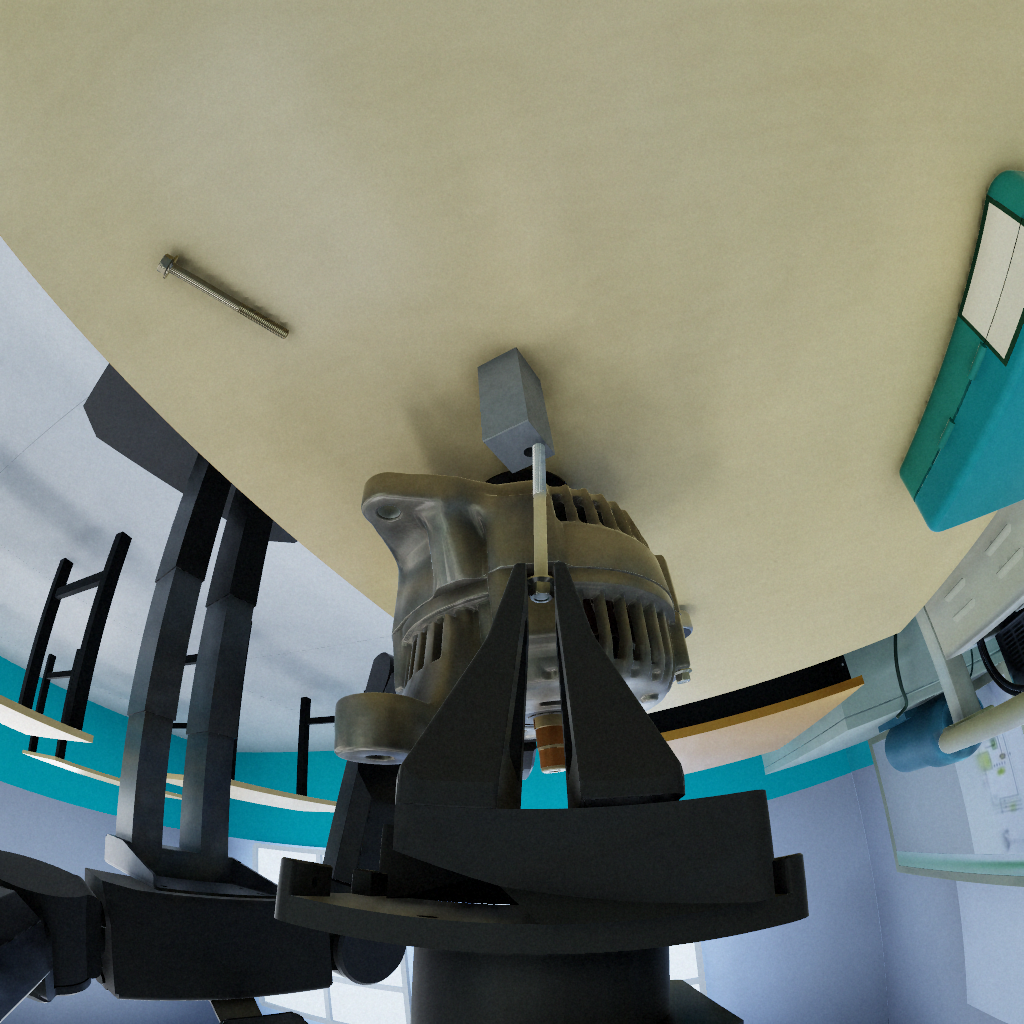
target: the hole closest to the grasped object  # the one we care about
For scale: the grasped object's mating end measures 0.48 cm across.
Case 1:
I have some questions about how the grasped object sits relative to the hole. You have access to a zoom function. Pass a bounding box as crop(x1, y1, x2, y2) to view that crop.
crop(490, 410, 590, 510)
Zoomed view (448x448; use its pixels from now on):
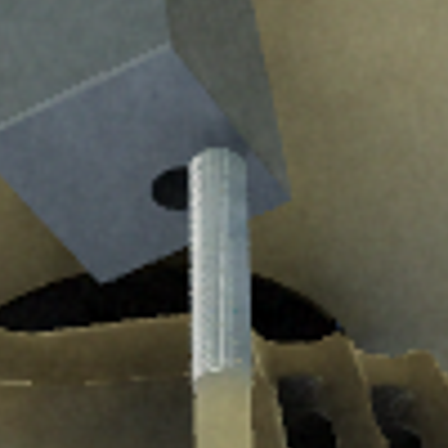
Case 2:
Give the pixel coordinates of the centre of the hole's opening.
[182, 188]
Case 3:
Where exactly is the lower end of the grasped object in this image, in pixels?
[217, 162]
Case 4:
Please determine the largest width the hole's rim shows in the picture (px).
64 px
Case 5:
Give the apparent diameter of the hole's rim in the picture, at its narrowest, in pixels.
43 px
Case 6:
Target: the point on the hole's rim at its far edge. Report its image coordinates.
[185, 209]
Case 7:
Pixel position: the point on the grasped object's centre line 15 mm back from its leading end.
[220, 296]
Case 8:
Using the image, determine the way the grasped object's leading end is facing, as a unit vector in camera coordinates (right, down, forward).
[0.02, -0.80, 0.60]
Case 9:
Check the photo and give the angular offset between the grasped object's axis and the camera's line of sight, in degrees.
46 deg
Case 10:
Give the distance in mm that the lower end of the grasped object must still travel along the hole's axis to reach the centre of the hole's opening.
2.2 mm
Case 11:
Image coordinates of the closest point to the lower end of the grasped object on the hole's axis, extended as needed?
[185, 207]
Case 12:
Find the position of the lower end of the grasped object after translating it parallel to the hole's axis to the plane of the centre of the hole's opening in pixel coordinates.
[214, 143]
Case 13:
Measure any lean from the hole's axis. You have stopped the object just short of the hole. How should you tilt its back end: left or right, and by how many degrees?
Right, 6°
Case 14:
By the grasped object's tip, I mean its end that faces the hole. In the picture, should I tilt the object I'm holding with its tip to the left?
Yes
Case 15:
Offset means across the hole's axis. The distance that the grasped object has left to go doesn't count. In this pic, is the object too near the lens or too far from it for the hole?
Too near
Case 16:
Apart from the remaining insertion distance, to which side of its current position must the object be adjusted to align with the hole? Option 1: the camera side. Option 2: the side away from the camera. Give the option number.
2
